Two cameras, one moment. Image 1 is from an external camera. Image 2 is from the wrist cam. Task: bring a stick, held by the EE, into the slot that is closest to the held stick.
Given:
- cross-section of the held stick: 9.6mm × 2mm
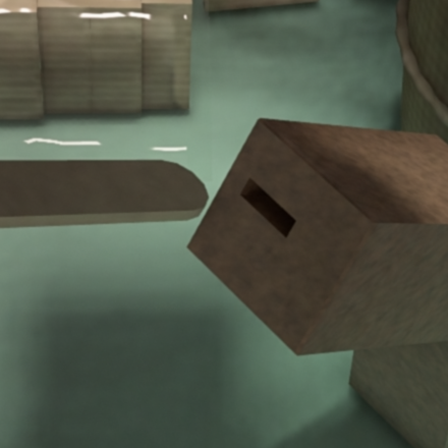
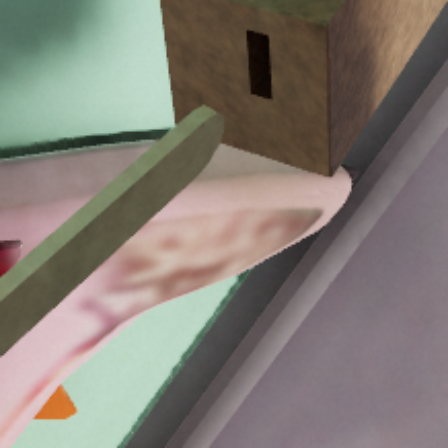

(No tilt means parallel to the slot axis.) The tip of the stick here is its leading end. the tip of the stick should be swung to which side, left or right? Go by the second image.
left
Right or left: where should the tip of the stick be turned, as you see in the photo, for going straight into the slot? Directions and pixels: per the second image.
left
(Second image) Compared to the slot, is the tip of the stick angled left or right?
Right.
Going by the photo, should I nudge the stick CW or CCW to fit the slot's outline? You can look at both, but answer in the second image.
Nudge it 10° CCW.
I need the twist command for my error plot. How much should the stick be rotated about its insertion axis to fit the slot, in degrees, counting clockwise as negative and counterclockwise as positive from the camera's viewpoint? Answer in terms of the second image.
10°
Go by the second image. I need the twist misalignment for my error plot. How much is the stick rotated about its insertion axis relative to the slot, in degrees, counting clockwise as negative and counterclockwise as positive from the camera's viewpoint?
-10°
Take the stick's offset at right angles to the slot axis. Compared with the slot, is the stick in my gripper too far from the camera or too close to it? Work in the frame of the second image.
It's too close to the camera.
